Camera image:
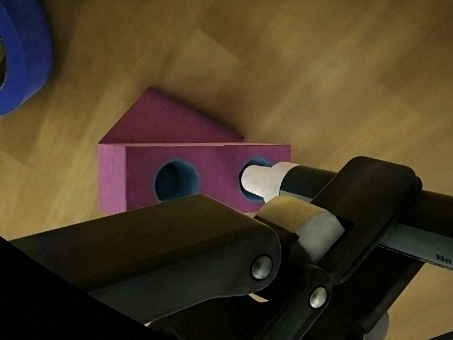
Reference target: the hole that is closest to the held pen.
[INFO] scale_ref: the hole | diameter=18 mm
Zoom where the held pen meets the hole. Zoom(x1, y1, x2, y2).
zoom(170, 80, 350, 260)
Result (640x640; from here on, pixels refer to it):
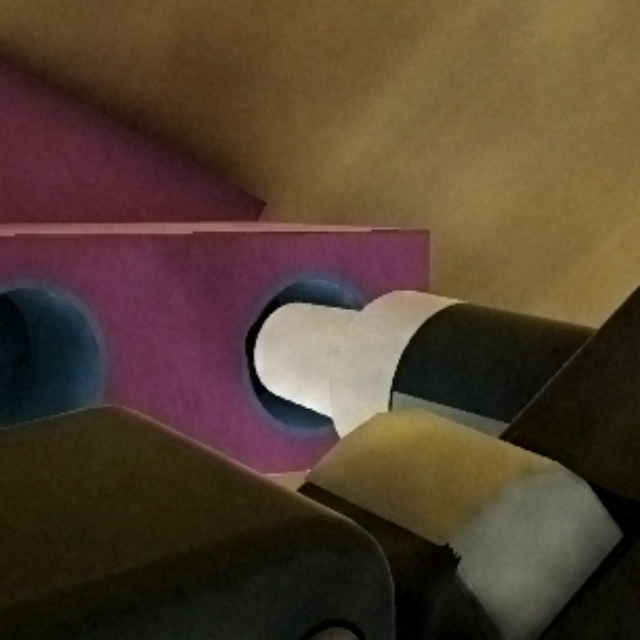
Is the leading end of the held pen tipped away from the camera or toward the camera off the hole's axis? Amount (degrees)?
Toward, 9 degrees
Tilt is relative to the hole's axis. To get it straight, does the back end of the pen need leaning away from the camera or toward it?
Toward the camera
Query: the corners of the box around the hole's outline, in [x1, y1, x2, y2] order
[248, 279, 374, 428]
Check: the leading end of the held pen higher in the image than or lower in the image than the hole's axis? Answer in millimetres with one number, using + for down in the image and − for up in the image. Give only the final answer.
-0.6
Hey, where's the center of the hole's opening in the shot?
(312, 354)
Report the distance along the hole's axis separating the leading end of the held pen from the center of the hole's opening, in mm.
6.5 mm
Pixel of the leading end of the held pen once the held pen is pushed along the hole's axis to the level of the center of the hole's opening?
(227, 335)
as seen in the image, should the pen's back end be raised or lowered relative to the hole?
it should be raised.
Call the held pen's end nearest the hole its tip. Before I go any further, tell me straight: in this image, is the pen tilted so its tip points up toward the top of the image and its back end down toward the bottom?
Yes
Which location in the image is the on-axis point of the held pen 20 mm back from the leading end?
(378, 373)
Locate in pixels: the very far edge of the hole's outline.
(372, 365)
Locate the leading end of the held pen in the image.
(256, 340)
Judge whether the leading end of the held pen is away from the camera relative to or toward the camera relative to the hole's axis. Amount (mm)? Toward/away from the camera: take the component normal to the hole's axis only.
Toward, 12.1 mm
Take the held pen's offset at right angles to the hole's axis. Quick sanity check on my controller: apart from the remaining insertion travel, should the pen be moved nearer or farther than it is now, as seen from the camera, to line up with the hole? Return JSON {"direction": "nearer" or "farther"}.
{"direction": "farther"}
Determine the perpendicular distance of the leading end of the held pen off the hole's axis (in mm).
12.2 mm
